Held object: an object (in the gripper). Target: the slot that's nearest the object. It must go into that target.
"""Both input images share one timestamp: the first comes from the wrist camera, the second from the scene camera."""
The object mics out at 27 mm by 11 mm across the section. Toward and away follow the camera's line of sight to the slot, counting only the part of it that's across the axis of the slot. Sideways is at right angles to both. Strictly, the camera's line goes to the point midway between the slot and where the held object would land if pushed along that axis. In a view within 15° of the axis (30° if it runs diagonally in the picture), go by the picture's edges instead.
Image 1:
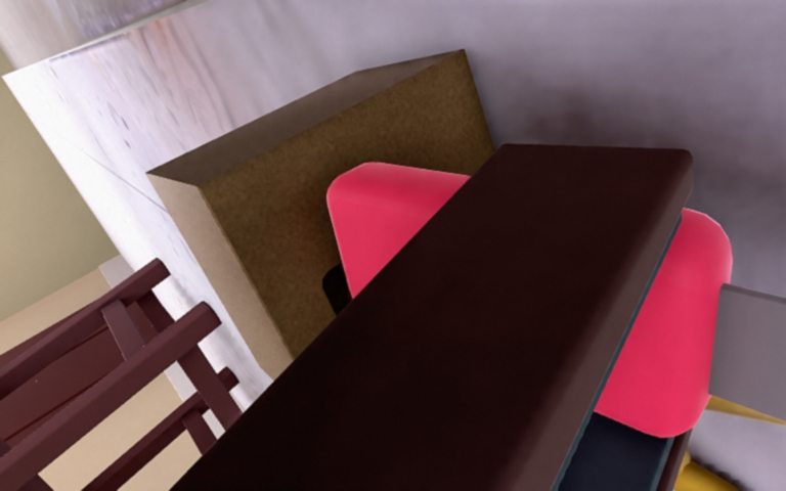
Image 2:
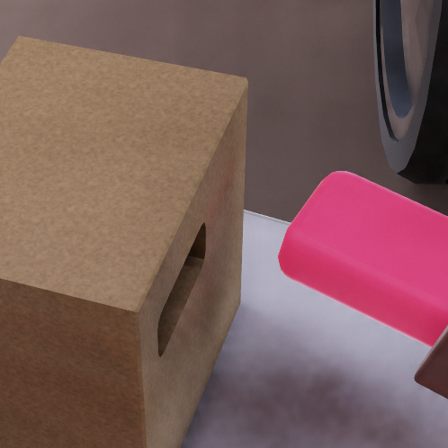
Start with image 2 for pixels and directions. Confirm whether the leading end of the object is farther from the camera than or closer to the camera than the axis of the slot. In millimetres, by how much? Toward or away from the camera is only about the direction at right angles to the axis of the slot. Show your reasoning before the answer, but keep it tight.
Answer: Image 2: leading end at (300, 215), slot at (182, 288)
Image 1: leading end at (355, 236), slot at (366, 315)
Let g be the gap along the axis, d the offset away from image 2's camera, and s the offset downward in image 2
s ≈ -19.2 mm
In image 2 it looks 19.3 mm out along the axis: 0.97 g + 0.22 d + 0.01 s = 19.3
In image 1 it looks -11.7 mm across the axis (down is positive): -0.98 d - 0.17 s = -11.7
Solving: g = 16.6 mm, d = 15.3 mm
So: 15.3 mm farther

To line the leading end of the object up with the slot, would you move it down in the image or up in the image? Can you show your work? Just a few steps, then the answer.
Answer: Leading end at (300, 215), slot at (182, 288)
Gap along the axis ≈ 16.5 mm
Pushed straight in, it lands at (221, 198)
Its miss has a component of 97.2 px up in the image
Scale that way ≈ 5.06 px/mm
Offset = 97.2 / 5.06 = 19.2 mm
So: down

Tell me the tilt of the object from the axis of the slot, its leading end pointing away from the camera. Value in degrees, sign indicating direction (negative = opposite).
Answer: -1

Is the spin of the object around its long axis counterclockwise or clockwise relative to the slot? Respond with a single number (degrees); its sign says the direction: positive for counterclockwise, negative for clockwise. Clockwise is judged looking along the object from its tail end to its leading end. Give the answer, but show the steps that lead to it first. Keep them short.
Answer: Across its leading end, its midline runs from (294, 233) to (307, 196)
Matched to the slot, that would run from (295, 231) to (306, 198)
So it's rolled about 6° clockwise
So: -6
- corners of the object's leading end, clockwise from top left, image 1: (317, 184), (361, 162), (387, 279), (349, 305)
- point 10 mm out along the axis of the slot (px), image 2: (232, 300)
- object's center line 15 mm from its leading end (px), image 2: (369, 247)
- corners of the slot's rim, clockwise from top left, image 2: (205, 216), (205, 259), (158, 363), (157, 321)
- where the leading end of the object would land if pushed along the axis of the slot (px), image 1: (315, 224)

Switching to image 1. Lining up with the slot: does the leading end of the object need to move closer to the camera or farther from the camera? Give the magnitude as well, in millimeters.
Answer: 20.3 mm farther

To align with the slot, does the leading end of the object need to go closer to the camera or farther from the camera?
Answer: farther
